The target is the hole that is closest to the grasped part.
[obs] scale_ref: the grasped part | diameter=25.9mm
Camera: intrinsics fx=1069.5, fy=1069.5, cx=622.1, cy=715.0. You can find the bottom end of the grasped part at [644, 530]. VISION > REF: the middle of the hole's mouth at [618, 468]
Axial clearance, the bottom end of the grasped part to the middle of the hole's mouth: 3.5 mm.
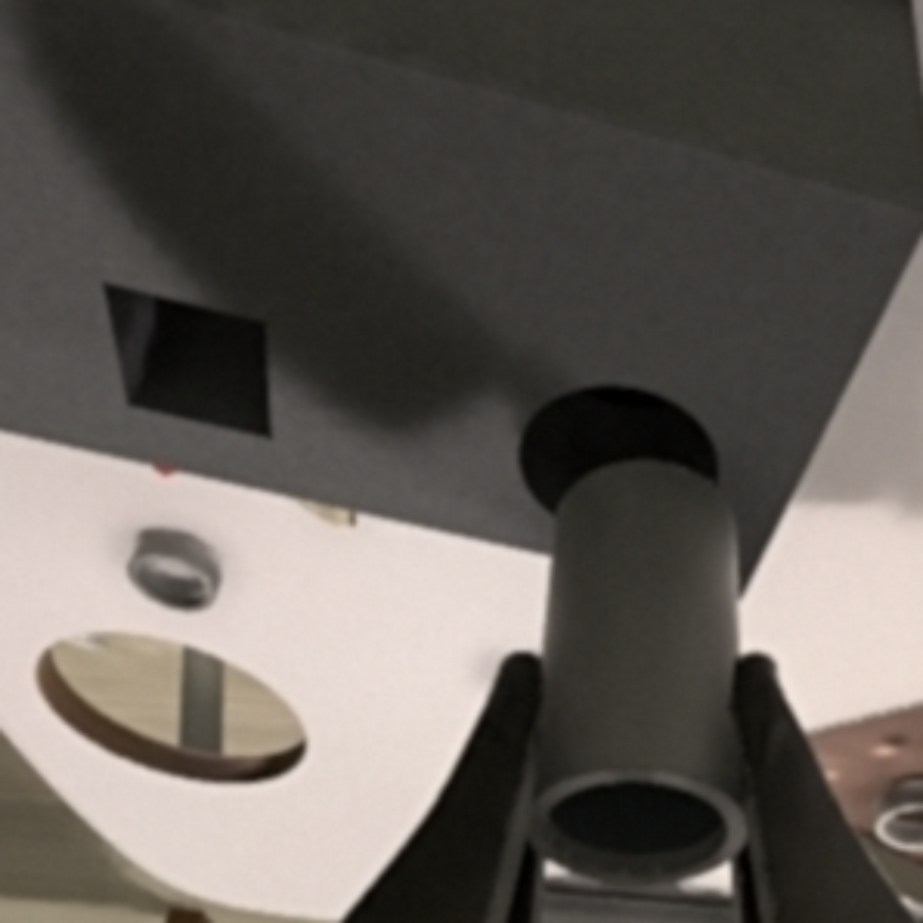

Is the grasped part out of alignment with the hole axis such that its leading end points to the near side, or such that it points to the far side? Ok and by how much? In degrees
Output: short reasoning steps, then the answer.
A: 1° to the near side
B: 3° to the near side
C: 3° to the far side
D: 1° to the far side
Leading end at [644, 530]
50 mm back along its center line: [635, 830]
If it were straight, that would be at [607, 838]
The difference has a component of 9.8 px to the near side
At about 4.09 px/mm, that's 9.8 / 4.09 = 2.4 mm
Its tail end leans asin(2.4 / 50) = 3° that way, so its leading end points to the far side
Answer: C

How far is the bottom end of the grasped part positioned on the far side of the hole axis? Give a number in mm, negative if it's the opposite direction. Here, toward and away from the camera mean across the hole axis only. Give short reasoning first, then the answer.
Leading end at [644, 530], hole at [618, 468]
Gap along the axis ≈ 3.5 mm
Pushed straight in, it lands at [646, 513]
Its miss has a component of 40.6 px to the far side
Scale that way ≈ 5.18 px/mm
Offset = 40.6 / 5.18 = 7.8 mm
Answer: 7.8

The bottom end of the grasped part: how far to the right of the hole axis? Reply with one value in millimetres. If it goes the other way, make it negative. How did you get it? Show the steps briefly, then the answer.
Leading end at [644, 530], hole at [618, 468]
Gap along the axis ≈ 3.5 mm
Pushed straight in, it lands at [646, 513]
Its miss has a component of 34.1 px right
Scale that way ≈ 7.02 px/mm
Offset = 34.1 / 7.02 = 4.9 mm
Answer: 4.9

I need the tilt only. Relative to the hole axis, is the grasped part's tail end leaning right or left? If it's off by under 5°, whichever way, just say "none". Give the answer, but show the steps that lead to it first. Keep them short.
Leading end at [644, 530]
50 mm back along its center line: [635, 830]
If it were straight, that would be at [607, 838]
The difference has a component of 26.0 px right
At about 8.59 px/mm, that's 26.0 / 8.59 = 3.0 mm
Its tail end leans asin(3.0 / 50) = 3° that way, so its leading end points left
Answer: none

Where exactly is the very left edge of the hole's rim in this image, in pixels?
[517, 454]

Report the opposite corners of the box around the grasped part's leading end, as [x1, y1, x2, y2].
[554, 459, 735, 593]

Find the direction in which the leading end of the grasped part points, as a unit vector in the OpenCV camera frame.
[0.03, -0.80, 0.60]
